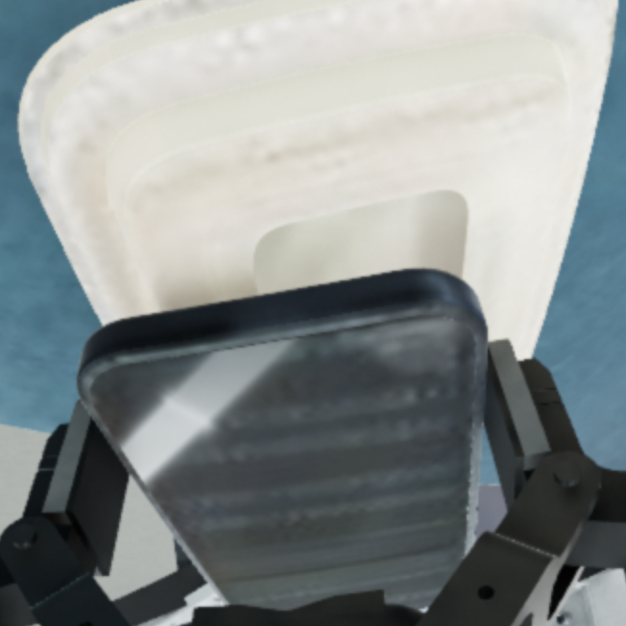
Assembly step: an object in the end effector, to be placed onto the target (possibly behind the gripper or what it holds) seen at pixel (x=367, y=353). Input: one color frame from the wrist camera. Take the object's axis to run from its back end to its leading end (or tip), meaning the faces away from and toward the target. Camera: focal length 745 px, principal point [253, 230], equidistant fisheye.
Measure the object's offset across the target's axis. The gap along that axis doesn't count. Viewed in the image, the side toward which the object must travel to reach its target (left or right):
Right
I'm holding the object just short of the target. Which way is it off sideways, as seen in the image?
Left.
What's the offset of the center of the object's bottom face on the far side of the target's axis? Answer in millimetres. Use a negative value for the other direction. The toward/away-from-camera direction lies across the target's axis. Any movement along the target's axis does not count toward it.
30
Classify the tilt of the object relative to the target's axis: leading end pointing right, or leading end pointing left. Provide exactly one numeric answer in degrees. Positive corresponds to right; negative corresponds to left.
7
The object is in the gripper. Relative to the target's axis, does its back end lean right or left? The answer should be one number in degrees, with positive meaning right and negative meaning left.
-7
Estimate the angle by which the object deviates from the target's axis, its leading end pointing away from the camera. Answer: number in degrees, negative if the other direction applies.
8
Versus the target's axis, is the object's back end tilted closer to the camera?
yes
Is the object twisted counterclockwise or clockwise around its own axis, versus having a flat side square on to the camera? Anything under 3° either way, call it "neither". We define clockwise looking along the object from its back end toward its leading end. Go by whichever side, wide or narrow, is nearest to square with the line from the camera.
counterclockwise
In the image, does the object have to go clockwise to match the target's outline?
Yes.
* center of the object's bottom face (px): [322, 496]
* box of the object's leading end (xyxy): [59, 251, 479, 607]
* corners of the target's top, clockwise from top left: [117, 187], [574, 90], [490, 433], [246, 492]
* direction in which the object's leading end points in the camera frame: [-0.02, -0.66, 0.75]
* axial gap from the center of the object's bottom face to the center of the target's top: 24 mm
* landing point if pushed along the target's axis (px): [305, 422]
